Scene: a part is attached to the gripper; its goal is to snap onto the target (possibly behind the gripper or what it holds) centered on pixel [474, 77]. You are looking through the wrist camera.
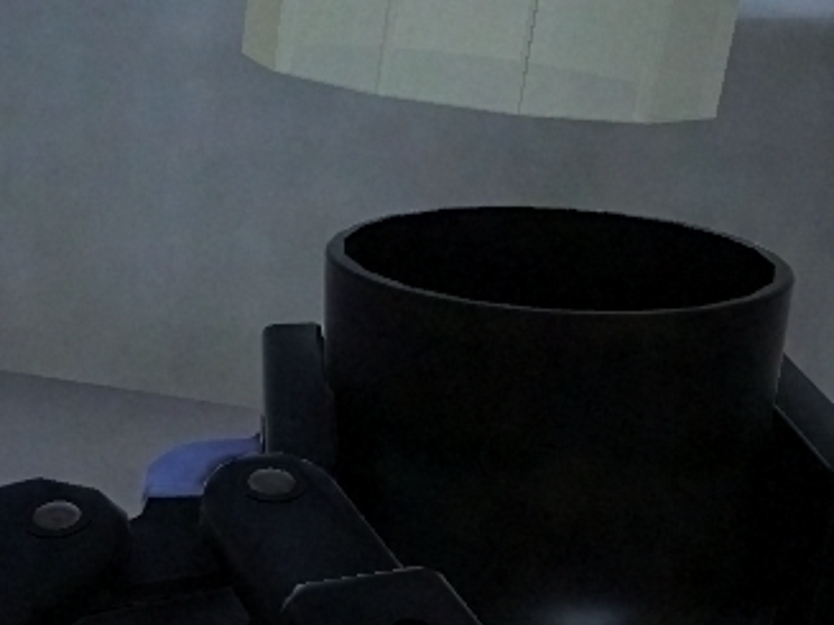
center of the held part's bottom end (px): (551, 250)
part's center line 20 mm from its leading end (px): (539, 430)
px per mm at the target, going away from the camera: 1.4
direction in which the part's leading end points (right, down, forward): [-0.01, -0.96, -0.27]
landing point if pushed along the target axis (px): (584, 71)
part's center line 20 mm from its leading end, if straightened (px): (519, 428)

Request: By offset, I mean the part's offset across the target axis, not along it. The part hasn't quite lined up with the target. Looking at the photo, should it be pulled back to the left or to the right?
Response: It should be pulled back to the left.

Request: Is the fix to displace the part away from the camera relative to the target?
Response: No

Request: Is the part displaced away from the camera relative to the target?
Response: Yes

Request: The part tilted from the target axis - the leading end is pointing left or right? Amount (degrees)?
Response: 6° left

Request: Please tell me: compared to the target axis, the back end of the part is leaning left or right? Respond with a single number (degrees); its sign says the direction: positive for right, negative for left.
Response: 6
